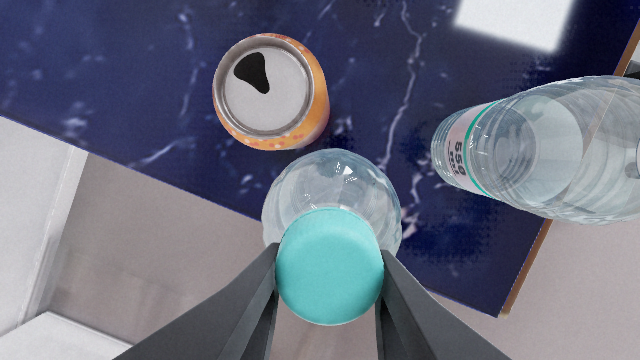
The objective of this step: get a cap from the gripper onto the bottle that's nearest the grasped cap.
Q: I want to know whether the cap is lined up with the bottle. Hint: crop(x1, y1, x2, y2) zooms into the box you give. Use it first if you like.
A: crop(250, 190, 410, 350)
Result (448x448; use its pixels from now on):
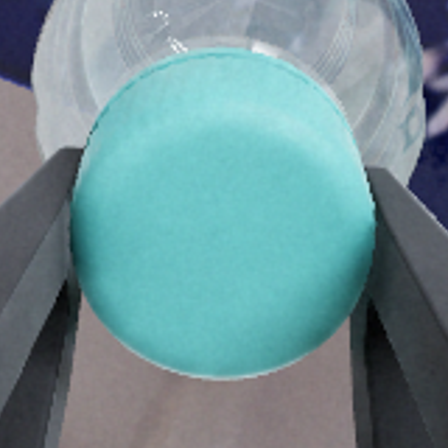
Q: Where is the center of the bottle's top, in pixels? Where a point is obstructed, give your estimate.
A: (221, 174)
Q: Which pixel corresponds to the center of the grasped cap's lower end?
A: (220, 179)
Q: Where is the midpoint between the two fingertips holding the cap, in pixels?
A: (220, 198)
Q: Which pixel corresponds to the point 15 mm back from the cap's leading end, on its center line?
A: (221, 241)
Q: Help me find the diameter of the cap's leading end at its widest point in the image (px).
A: 278 px
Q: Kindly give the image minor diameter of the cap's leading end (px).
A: 259 px
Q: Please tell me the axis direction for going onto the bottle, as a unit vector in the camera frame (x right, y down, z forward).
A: [0.05, -0.09, 0.99]
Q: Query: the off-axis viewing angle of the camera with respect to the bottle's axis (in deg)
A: 17 deg
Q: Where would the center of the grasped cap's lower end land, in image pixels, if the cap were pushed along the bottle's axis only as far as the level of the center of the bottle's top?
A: (221, 175)
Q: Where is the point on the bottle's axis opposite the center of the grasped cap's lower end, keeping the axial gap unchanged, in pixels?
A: (220, 179)
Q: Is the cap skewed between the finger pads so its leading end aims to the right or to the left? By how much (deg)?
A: Left, 1 deg
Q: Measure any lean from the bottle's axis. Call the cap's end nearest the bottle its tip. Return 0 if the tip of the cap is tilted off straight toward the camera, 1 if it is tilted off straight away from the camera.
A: 0
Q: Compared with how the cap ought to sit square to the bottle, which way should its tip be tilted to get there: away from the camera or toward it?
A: Away from the camera
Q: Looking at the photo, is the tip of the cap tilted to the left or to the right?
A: To the left.
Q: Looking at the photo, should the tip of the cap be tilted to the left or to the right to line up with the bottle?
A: To the right.
